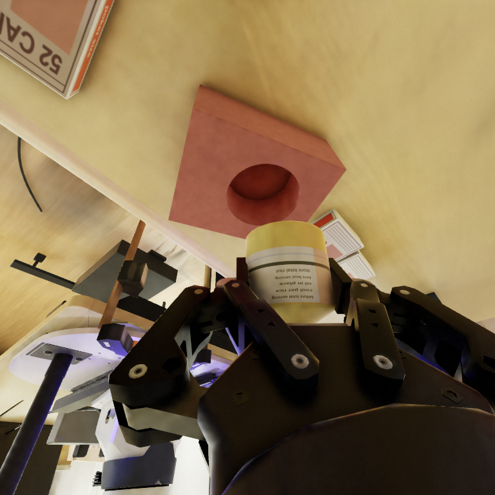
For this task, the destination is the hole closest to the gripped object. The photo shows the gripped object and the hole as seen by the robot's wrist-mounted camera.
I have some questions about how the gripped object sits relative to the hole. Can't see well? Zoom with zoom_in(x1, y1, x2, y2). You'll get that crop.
zoom_in(180, 100, 430, 350)
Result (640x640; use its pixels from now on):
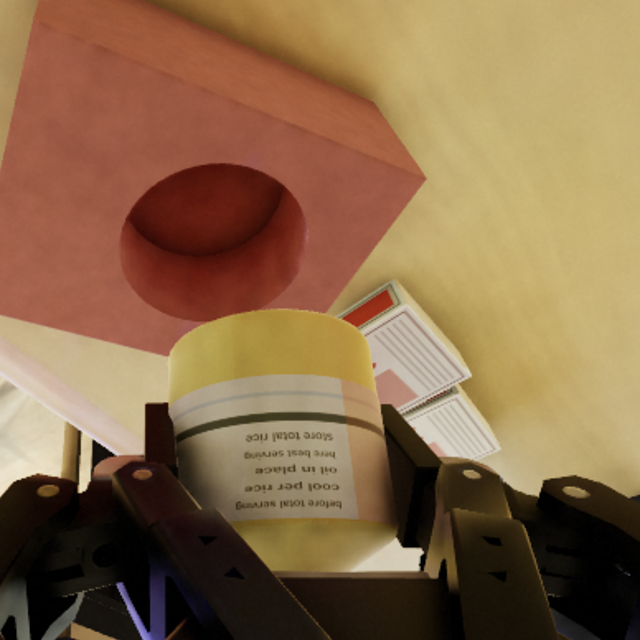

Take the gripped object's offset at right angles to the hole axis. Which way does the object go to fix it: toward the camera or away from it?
Toward the camera, 11.3 mm.

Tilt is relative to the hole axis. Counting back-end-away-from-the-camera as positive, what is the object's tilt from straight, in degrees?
20 degrees

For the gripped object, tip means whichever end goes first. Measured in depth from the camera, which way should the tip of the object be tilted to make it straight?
Away from the camera

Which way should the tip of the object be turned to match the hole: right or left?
Left

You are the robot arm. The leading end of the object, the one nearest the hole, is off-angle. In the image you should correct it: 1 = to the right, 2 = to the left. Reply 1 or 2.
2
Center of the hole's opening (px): (213, 251)
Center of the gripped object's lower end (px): (266, 350)
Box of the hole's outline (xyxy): [119, 163, 307, 321]
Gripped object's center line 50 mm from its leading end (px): (280, 533)
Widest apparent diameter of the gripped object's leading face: 191 px
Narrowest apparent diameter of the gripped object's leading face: 81 px
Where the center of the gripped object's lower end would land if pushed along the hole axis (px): (247, 273)
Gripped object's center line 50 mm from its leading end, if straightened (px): (303, 506)
